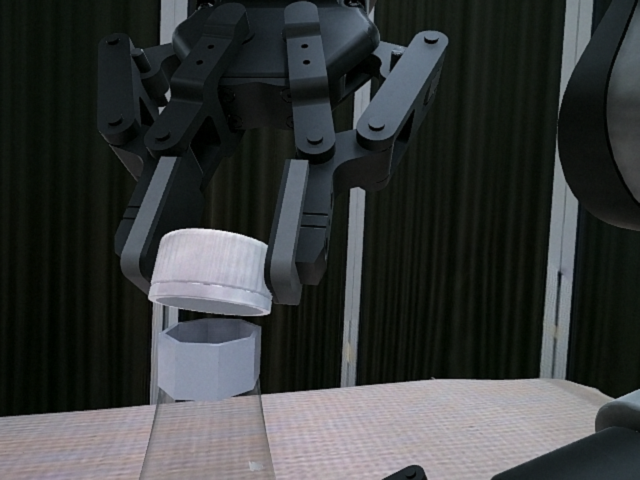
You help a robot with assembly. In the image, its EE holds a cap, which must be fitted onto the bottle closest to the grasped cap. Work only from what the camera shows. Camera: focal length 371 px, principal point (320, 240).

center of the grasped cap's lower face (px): (211, 307)
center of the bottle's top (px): (212, 330)
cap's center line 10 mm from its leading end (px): (217, 270)
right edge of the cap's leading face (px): (269, 313)
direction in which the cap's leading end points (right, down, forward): [-0.08, 0.95, -0.32]
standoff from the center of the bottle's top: 6.1 mm
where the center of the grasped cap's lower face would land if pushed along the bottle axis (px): (210, 329)
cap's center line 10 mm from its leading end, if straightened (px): (212, 269)
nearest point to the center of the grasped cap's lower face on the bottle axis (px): (213, 307)
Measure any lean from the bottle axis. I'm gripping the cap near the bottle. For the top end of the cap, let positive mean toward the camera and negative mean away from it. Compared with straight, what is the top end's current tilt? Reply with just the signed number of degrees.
-20
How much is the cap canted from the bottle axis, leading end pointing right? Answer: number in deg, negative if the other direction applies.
-8
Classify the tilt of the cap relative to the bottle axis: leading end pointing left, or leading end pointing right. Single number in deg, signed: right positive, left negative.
-8
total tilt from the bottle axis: 21°
